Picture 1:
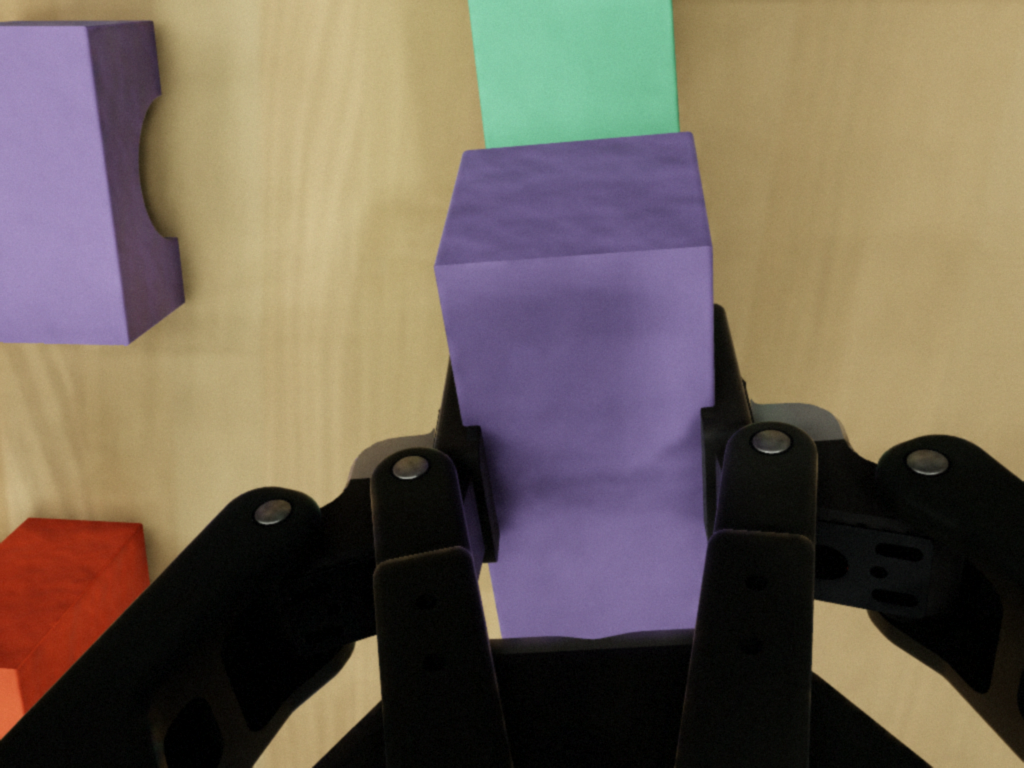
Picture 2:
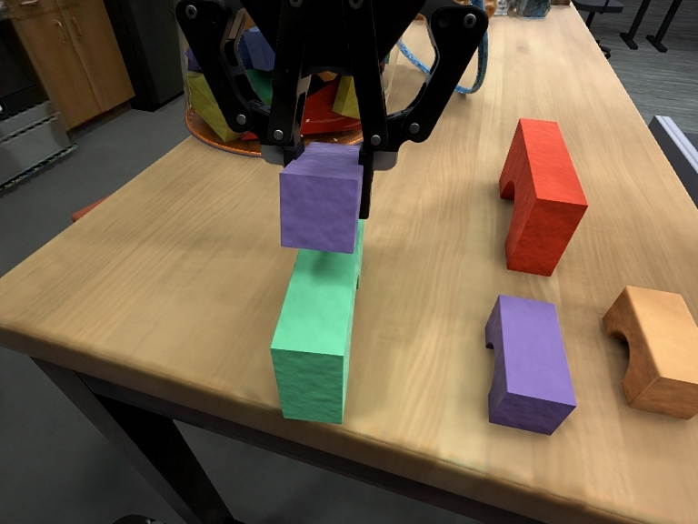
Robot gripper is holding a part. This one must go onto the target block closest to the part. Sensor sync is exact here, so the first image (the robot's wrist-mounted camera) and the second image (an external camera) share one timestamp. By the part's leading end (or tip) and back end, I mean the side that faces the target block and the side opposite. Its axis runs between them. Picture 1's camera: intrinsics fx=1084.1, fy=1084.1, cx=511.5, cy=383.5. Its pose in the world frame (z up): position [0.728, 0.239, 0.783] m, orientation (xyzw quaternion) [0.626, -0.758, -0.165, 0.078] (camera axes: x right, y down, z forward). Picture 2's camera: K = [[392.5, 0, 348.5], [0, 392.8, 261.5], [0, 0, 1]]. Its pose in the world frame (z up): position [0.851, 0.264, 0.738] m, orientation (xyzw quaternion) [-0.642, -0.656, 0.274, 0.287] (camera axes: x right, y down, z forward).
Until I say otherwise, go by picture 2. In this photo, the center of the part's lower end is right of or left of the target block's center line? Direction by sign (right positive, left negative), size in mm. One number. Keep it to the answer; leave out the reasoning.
0
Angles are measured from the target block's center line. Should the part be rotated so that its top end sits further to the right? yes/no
no
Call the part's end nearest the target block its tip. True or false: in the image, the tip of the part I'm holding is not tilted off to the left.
False
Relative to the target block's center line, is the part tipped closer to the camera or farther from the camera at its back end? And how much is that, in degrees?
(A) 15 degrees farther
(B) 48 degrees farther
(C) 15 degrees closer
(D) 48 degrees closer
A
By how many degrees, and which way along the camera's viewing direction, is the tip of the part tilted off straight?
15° toward the camera
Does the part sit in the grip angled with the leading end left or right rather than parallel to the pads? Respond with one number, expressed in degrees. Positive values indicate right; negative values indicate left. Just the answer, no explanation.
-2
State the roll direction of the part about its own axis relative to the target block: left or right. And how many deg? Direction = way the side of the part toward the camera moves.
1 degree left
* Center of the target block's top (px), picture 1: [596, 302]
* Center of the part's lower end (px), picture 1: [593, 336]
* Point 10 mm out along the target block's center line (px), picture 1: [595, 317]
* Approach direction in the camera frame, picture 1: [0.09, -0.35, 0.93]
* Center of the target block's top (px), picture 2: [328, 250]
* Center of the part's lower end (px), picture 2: [328, 222]
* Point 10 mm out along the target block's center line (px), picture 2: [328, 238]
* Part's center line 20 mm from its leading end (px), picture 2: [329, 189]
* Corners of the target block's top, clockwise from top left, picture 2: [318, 183], [367, 187], [344, 356], [268, 348]
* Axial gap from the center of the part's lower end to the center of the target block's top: 22 mm
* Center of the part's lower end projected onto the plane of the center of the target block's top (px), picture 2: [328, 250]
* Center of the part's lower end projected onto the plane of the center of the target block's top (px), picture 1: [595, 302]
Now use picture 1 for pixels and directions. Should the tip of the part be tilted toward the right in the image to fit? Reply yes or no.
yes
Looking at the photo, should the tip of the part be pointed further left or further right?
It should be pointed further right.
